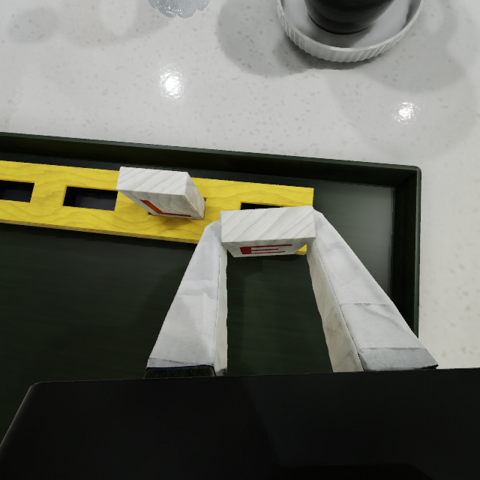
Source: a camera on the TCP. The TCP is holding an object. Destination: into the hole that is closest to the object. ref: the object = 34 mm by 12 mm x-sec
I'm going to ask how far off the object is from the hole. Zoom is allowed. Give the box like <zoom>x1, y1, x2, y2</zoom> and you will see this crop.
<zoom>180, 190, 320, 330</zoom>
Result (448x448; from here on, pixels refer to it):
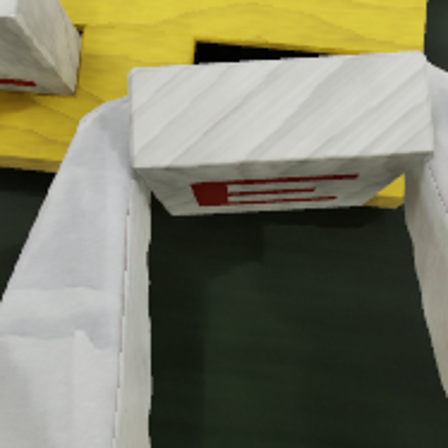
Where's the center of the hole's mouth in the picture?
(283, 81)
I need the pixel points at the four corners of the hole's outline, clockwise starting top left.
(193, 37), (381, 54), (375, 127), (185, 108)
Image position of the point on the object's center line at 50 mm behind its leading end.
(276, 120)
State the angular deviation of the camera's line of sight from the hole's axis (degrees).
14.6°
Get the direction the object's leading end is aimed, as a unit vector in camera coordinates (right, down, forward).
[0.05, 0.15, 0.99]
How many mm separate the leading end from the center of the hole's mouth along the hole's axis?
Can't tell exactly from nearly end-on: probably 0 to 17 mm. A look from the side would settle it.
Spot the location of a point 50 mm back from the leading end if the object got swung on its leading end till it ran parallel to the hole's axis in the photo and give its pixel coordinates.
(272, 115)
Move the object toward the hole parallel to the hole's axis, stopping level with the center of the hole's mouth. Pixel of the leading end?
(263, 186)
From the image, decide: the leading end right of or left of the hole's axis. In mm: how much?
Left, 4.1 mm
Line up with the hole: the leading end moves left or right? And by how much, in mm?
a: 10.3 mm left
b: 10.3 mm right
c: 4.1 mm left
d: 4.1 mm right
d
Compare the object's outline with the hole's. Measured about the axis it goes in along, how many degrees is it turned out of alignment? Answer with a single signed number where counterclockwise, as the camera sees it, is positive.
+9.4 degrees
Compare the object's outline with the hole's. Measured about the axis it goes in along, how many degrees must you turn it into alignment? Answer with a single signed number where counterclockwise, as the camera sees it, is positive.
-9.4 degrees
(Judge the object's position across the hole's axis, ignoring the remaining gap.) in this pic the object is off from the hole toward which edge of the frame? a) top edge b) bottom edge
b
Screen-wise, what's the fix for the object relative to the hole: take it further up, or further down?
Take it further up on the screen.
